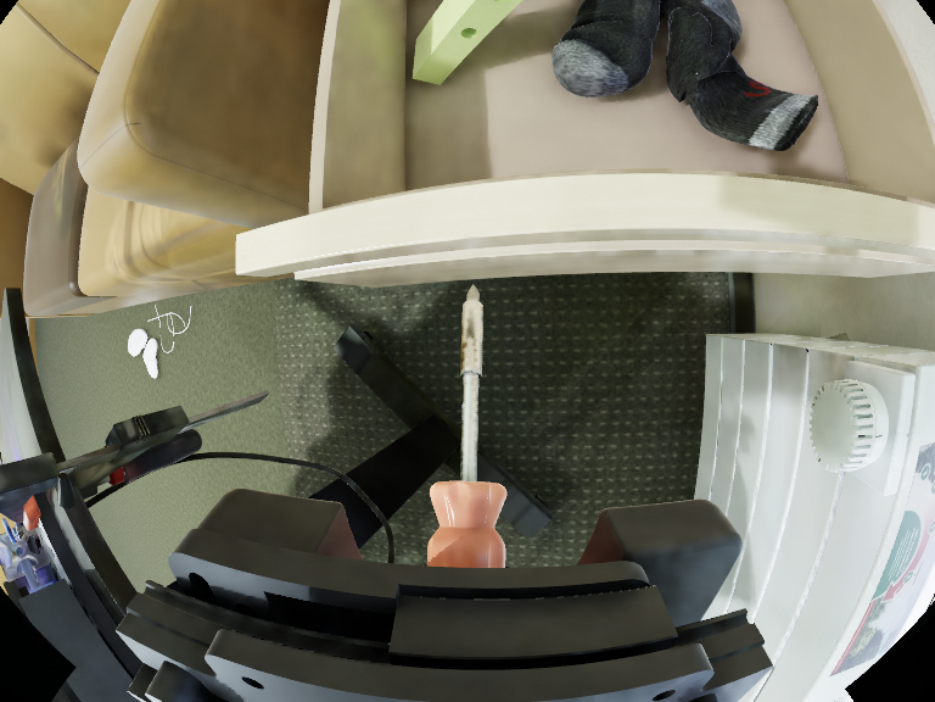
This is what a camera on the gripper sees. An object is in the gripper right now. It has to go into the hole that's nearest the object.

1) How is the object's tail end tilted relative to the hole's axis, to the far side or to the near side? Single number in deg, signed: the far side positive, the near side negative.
-29

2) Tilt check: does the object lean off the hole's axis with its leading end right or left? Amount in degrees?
0°

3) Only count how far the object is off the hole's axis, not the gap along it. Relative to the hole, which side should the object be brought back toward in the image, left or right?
Left

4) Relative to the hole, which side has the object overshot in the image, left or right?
Right

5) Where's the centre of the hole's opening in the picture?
[469, 33]

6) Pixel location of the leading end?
[473, 285]

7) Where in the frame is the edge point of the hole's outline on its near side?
[469, 27]

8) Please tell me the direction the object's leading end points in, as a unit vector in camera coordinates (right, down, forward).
[0.03, -0.91, 0.41]

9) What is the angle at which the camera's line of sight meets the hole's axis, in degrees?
49

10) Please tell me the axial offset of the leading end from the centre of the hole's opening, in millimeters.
149.9

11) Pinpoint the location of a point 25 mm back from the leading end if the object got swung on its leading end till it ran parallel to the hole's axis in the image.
[472, 337]

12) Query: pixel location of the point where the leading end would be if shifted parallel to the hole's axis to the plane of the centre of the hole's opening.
[478, 33]
